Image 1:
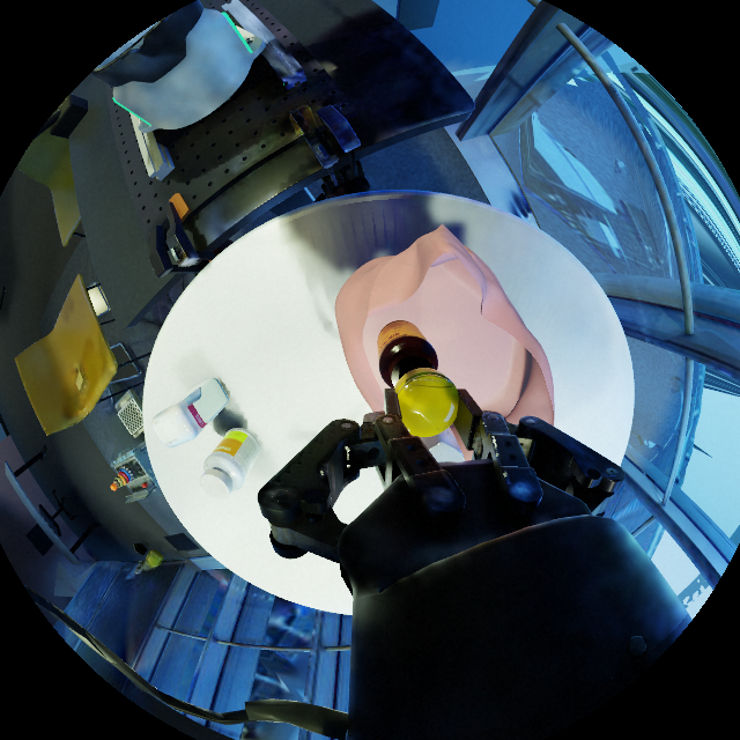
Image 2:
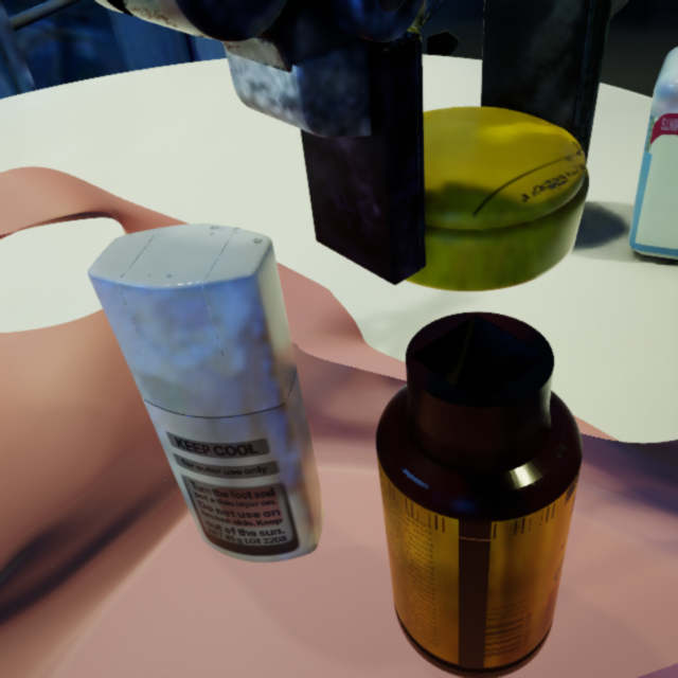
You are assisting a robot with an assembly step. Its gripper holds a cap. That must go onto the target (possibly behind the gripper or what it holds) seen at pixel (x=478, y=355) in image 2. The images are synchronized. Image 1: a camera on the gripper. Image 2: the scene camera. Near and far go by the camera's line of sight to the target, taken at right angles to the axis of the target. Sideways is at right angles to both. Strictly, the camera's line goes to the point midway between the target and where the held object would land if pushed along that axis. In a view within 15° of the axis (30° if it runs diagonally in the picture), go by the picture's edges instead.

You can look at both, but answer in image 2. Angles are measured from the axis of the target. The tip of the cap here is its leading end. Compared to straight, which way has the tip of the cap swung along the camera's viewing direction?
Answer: Away from the camera
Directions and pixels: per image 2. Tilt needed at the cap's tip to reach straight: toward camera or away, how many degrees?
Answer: Toward, 4°
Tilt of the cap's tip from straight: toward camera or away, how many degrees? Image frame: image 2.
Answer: Away, 4°
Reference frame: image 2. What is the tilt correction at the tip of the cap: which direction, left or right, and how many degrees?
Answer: Right, 2°
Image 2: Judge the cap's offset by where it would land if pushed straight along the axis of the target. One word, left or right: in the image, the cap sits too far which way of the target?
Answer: left
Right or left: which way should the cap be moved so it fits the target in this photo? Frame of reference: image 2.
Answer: right
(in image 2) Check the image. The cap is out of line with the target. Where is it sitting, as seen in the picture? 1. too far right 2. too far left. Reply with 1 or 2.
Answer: 2
